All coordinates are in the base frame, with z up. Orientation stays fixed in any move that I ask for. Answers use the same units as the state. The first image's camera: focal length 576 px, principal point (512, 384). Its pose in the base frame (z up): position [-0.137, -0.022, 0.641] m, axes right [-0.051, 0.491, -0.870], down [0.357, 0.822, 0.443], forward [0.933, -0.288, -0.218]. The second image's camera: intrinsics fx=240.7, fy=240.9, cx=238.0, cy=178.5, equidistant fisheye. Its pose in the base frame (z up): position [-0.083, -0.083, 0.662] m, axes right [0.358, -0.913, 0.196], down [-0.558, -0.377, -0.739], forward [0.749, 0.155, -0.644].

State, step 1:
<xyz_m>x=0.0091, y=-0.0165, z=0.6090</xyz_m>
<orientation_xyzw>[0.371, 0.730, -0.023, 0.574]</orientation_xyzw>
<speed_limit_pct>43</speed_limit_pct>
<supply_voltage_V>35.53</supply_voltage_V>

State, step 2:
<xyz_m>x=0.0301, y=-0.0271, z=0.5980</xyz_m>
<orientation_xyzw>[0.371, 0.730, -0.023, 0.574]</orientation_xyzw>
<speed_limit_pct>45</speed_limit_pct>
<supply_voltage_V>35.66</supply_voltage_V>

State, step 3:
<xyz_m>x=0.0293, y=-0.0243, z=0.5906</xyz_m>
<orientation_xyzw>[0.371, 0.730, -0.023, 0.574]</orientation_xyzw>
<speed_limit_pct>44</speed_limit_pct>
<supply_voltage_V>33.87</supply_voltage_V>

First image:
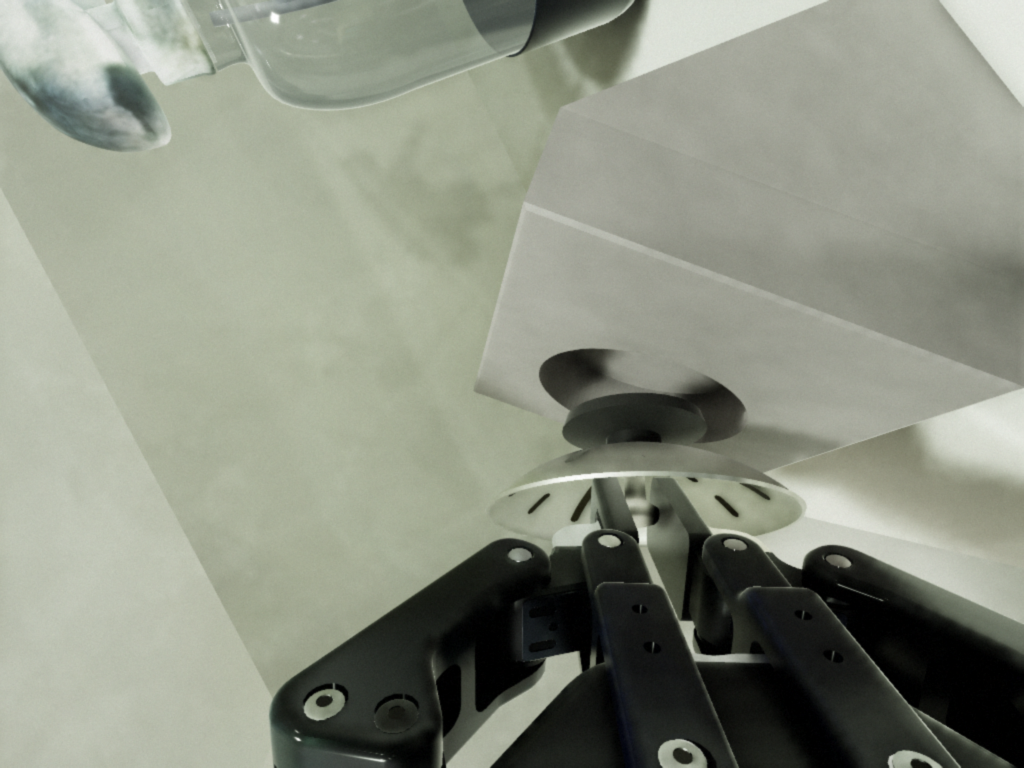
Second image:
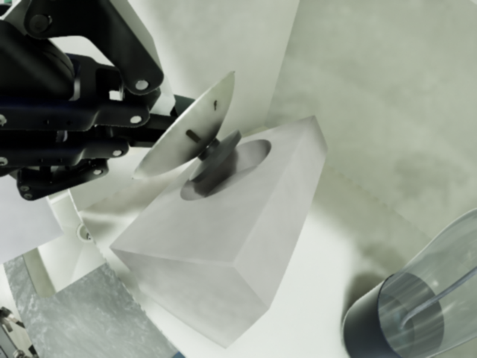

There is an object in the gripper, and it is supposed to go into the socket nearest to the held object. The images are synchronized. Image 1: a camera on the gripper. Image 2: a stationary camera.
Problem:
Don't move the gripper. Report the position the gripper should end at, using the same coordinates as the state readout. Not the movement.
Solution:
x=0.0293, y=-0.0243, z=0.5906
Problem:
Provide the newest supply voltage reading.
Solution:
33.87 V
